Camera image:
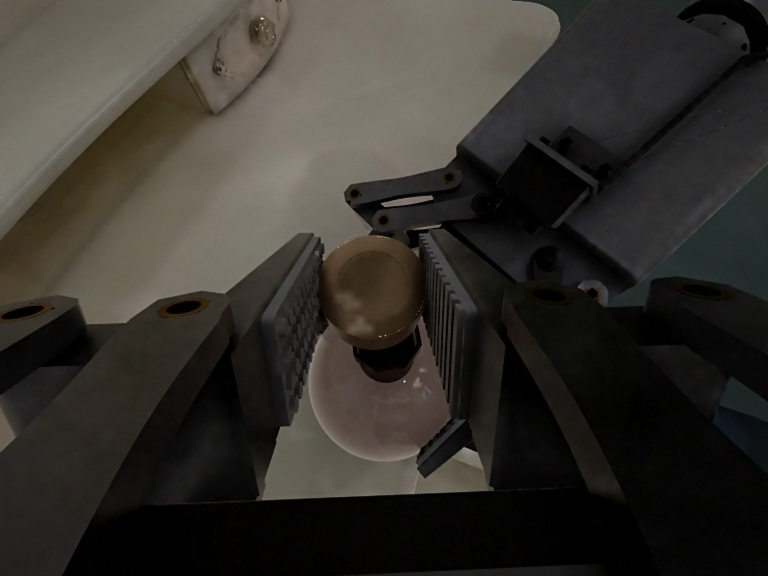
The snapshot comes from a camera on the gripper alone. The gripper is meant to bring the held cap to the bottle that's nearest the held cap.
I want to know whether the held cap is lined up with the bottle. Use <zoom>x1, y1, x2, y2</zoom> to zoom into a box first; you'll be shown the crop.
<zoom>270, 240, 470, 440</zoom>
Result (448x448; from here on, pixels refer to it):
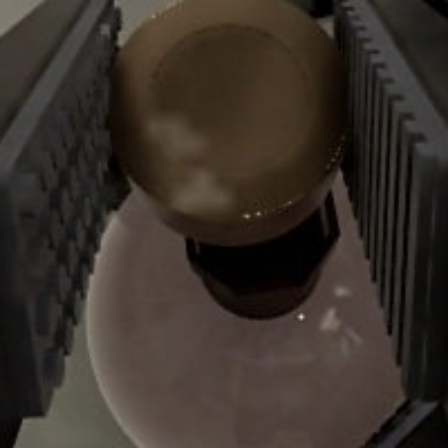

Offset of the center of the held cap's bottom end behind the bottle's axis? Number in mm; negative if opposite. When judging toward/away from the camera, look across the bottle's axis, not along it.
6.8

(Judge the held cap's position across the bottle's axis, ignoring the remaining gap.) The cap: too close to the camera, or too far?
Too far

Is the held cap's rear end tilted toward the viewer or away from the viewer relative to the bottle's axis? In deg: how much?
toward, 1.9°

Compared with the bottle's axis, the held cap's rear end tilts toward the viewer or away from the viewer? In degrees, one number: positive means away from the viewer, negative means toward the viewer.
-1.9
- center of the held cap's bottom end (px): (232, 137)
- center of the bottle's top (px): (259, 214)
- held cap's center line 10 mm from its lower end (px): (230, 110)
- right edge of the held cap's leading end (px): (342, 130)
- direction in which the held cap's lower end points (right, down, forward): [0.00, 0.36, 0.93]
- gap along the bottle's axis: 14.3 mm
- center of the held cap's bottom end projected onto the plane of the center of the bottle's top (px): (236, 171)
